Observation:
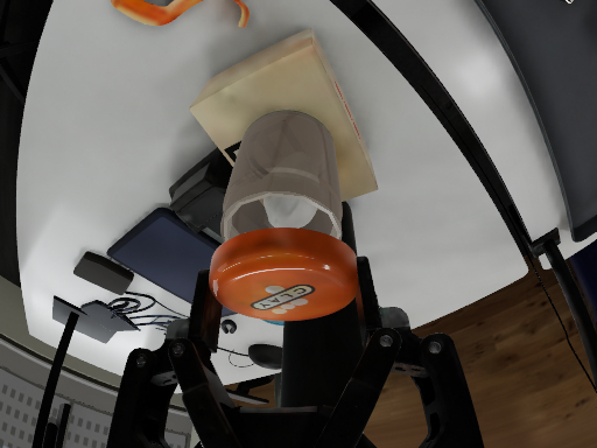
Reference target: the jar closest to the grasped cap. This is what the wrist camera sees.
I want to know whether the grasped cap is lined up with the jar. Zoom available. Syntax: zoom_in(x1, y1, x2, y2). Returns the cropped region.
zoom_in(200, 120, 410, 330)
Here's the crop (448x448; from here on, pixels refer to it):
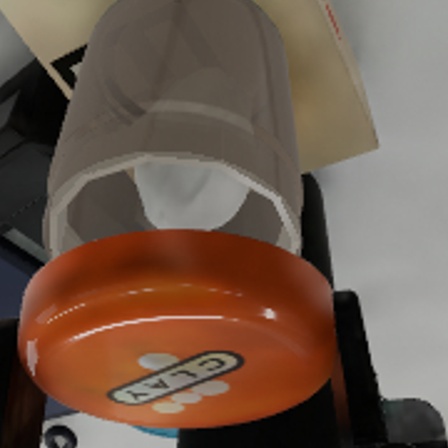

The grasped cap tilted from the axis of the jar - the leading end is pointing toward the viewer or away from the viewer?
Toward

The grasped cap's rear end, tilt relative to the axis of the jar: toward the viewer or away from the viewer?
Away

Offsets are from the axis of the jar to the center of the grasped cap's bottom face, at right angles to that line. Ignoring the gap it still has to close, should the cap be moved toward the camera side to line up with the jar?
No

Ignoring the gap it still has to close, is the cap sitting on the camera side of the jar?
Yes

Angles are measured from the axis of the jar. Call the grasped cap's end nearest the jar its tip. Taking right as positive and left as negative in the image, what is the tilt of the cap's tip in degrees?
-3°

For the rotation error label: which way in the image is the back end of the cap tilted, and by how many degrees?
Right, 3°
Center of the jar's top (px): [172, 251]
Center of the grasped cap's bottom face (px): [179, 320]
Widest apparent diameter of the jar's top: 249 px
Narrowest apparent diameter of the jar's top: 162 px
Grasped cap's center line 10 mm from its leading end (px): [179, 359]
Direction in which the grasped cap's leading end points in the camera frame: [-0.02, -0.79, 0.61]
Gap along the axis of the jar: 23.4 mm
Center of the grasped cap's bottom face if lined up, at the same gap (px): [166, 326]
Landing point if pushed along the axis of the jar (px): [183, 244]
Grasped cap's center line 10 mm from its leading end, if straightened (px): [177, 357]
